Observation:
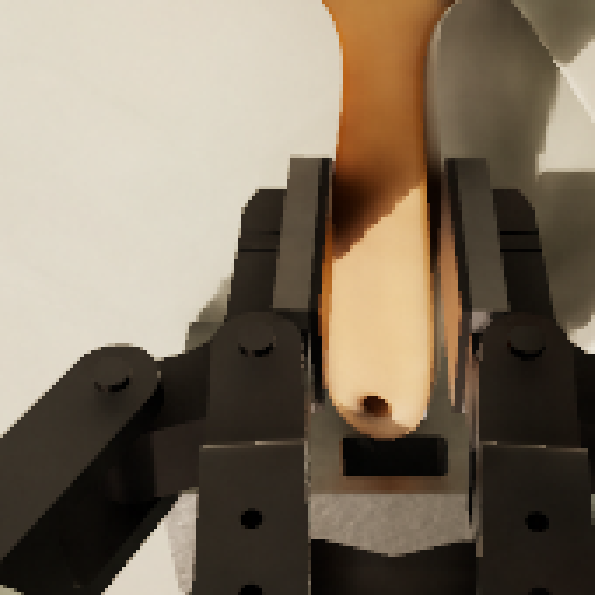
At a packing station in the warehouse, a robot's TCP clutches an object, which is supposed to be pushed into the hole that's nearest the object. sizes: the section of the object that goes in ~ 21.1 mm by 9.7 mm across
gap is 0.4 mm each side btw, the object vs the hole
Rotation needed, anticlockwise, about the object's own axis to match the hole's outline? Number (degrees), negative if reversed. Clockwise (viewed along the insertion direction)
15
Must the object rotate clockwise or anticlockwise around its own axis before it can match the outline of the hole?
anticlockwise
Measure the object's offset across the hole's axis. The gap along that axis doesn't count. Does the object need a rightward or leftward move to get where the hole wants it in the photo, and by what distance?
Rightward, 2.3 mm
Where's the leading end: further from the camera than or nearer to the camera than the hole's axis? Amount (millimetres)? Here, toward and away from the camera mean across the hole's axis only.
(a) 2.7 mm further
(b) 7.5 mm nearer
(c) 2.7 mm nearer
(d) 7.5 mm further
d
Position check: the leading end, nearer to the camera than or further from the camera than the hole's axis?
further
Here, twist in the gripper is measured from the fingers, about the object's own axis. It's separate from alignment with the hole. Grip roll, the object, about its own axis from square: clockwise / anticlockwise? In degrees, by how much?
clockwise, 14 deg
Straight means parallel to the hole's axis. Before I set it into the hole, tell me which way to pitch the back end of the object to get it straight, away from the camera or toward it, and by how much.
Away from the camera by 3°
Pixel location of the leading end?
(382, 423)
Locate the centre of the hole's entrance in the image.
(393, 456)
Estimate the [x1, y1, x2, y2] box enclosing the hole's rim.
[339, 435, 449, 477]
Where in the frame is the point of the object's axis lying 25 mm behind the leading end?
(382, 343)
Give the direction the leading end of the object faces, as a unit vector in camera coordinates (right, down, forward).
[0.02, 0.72, 0.69]
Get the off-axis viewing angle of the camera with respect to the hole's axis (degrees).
38 deg
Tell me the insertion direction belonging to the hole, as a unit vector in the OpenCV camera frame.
[0.02, 0.75, 0.66]
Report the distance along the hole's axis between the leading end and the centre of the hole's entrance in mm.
1.1 mm
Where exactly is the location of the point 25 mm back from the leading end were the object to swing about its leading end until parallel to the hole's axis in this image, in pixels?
(383, 338)
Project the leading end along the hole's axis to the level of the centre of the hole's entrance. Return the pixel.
(382, 427)
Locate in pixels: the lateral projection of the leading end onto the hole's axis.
(393, 452)
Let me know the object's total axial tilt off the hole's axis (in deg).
3 deg
